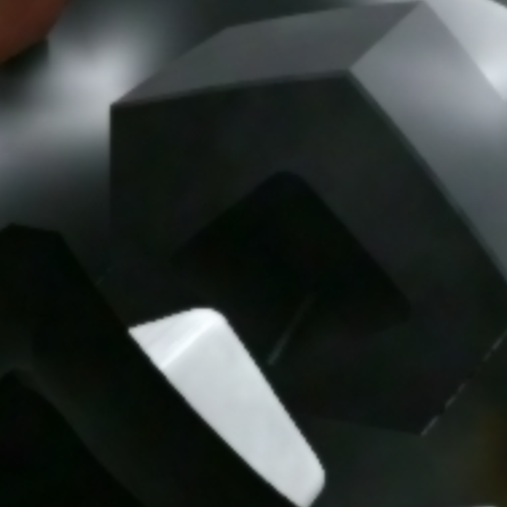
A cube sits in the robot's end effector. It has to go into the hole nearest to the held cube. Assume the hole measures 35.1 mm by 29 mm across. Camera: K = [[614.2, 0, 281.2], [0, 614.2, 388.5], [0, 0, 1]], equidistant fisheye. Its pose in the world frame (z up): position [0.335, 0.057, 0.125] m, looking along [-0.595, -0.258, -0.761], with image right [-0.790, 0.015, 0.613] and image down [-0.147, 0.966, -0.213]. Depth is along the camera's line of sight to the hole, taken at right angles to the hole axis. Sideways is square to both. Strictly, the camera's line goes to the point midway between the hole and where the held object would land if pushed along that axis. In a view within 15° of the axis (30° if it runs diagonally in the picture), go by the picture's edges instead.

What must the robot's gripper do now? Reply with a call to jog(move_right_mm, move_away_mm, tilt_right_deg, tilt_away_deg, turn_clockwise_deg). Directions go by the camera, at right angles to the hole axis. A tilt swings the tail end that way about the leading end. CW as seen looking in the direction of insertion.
jog(-0.2, -0.4, 9, -1, -8)
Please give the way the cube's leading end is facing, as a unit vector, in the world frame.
[-0.67, -0.74, 0.06]
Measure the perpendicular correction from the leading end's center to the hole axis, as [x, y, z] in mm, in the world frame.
[0.3, -0.2, 0.3]
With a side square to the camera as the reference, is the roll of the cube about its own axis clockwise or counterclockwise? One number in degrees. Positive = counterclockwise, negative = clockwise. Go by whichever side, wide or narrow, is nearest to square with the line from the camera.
-21
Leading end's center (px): [203, 399]
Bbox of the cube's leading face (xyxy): [96, 296, 337, 475]
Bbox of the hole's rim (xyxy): [163, 162, 421, 372]
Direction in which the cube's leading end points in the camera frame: [0.56, -0.63, 0.54]
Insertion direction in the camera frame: [0.43, -0.72, 0.55]
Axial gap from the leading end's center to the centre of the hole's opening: 24 mm
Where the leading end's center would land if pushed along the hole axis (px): [280, 286]
